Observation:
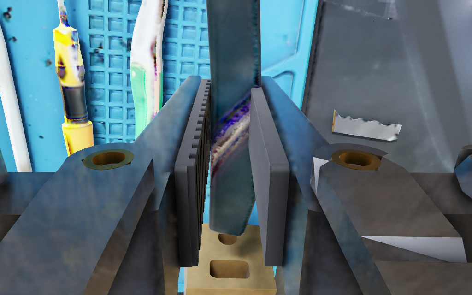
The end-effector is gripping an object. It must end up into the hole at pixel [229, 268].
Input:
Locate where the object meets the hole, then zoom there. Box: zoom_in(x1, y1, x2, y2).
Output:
zoom_in(90, 55, 330, 295)
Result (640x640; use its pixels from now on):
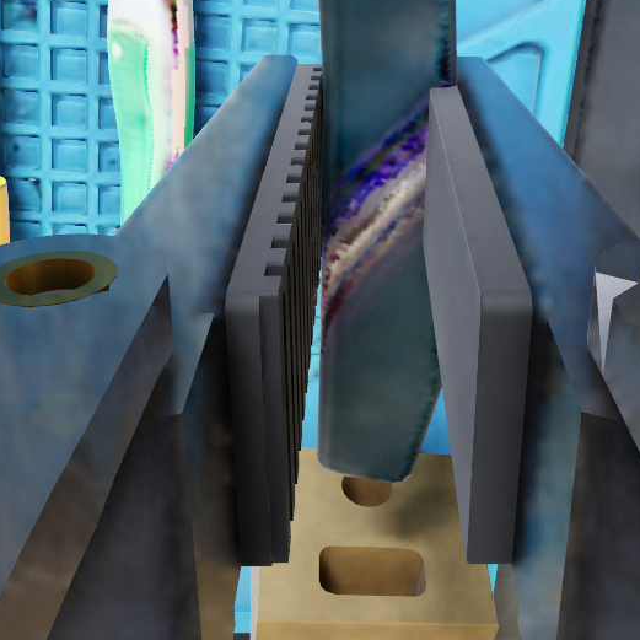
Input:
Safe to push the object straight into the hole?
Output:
No. Tilt the object's back end 8° right, pivoting on its leading end. Roll it 5° counterclockwise, as seen from its back end. Move the object 2.9 mm right and 6.0 mm away from the camera. Then guide it straight in.
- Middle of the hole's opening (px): (372, 570)
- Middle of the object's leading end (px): (375, 467)
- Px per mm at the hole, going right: 5.6
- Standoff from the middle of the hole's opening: 33.3 mm
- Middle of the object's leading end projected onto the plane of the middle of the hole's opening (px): (349, 596)
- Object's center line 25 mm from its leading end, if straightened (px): (400, 344)
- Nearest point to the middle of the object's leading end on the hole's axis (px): (400, 442)
